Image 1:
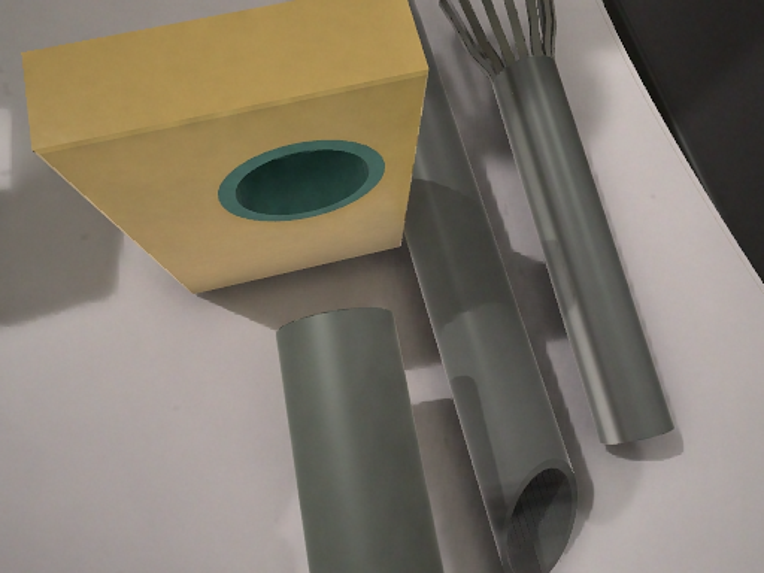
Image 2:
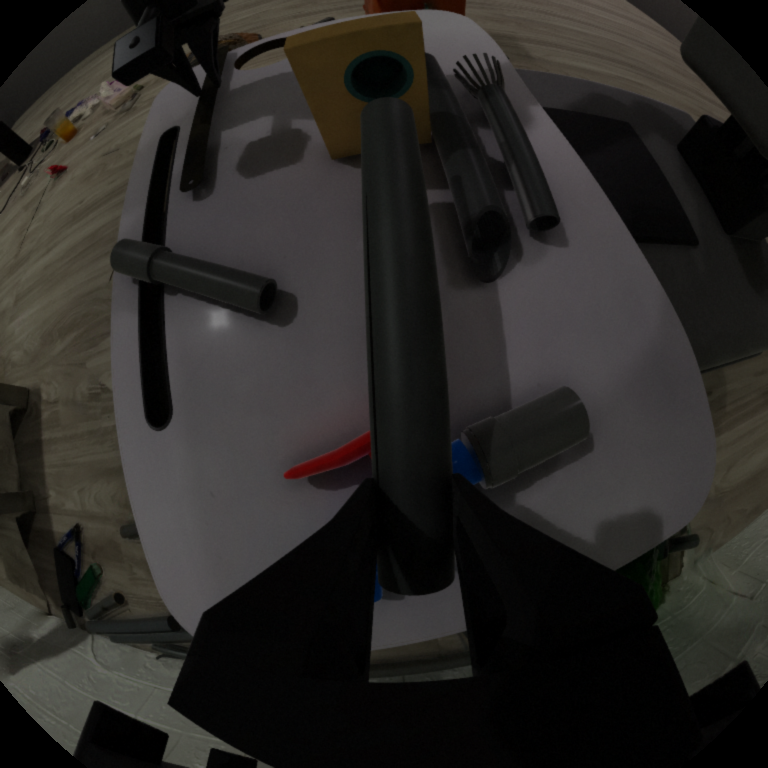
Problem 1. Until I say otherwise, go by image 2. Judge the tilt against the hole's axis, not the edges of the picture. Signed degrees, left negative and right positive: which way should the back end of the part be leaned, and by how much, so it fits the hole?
+3.5°

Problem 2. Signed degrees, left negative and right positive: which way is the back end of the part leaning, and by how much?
-3.5°

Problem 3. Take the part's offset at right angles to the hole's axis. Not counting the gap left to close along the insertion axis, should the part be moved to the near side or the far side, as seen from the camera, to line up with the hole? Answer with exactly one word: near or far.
near
